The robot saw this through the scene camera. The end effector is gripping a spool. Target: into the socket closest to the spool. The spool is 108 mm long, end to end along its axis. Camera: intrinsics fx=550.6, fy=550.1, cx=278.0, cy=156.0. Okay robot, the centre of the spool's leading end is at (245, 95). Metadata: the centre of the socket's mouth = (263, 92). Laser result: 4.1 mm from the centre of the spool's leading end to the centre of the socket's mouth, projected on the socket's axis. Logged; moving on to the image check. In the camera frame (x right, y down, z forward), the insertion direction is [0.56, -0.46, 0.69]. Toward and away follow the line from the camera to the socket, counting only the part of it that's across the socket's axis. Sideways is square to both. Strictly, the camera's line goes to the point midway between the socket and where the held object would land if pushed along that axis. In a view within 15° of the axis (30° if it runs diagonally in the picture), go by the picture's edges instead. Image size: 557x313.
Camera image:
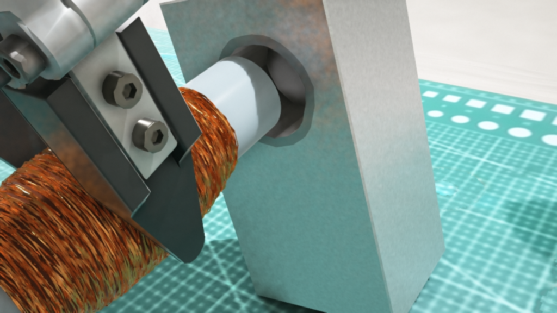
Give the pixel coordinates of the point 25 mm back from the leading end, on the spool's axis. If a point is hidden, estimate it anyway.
(190, 138)

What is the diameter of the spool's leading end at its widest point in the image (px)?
85

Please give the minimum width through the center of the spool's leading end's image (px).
56

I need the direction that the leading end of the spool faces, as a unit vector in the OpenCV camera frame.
[0.55, -0.53, 0.64]

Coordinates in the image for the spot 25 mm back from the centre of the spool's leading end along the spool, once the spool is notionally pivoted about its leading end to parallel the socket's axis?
(188, 131)

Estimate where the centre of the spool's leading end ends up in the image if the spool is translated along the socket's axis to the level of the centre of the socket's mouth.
(253, 89)

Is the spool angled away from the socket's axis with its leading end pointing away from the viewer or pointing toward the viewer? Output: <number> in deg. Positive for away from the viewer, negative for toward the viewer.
-3

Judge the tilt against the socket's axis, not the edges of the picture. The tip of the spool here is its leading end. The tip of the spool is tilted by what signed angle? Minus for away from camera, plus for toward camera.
+3°

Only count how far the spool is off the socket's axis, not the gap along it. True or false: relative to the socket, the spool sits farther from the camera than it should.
True

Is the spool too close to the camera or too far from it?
Too far

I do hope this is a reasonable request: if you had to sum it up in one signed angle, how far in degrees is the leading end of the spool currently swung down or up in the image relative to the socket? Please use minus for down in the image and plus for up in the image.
+4°

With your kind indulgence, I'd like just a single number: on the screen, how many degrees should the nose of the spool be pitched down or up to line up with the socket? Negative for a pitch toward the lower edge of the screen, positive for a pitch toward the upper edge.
-4°

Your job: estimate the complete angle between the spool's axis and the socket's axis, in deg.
5
